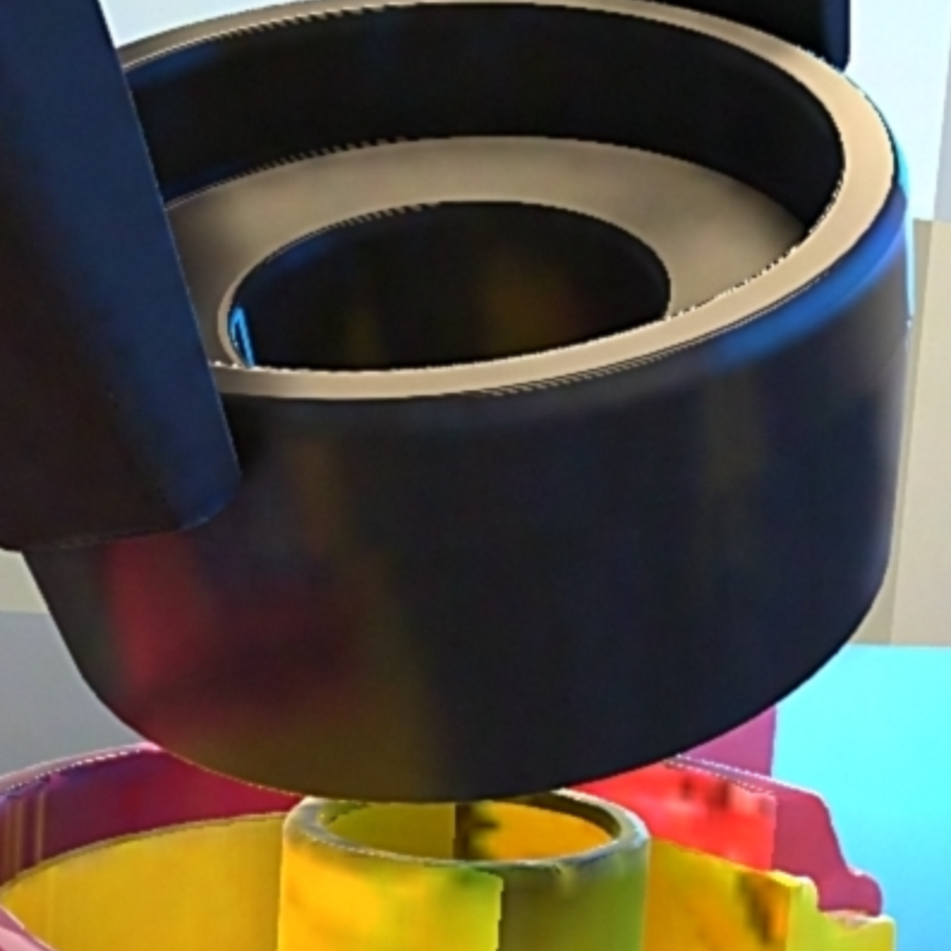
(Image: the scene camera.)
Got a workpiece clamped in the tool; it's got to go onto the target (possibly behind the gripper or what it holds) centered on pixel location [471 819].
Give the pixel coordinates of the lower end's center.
[493, 545]

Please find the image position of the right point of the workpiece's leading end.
[892, 518]

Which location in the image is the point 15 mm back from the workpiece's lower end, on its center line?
[453, 305]

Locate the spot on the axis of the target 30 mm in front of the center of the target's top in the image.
[506, 290]

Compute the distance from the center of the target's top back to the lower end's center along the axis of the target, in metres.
0.0160

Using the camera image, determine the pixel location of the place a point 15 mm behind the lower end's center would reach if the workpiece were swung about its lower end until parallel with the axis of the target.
[510, 272]

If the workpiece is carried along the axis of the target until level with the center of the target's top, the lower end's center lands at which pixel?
[474, 823]

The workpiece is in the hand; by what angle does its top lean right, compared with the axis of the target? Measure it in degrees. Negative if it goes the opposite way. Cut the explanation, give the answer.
-10.5

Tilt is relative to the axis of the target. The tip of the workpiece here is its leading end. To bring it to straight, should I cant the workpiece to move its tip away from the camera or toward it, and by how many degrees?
Tip toward the camera, 26.2°

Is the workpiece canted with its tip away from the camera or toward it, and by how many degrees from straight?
Tip away from the camera, 26.2°

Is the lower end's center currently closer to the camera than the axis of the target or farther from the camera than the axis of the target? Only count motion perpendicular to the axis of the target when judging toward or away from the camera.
Closer

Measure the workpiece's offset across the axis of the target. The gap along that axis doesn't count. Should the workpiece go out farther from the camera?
Yes
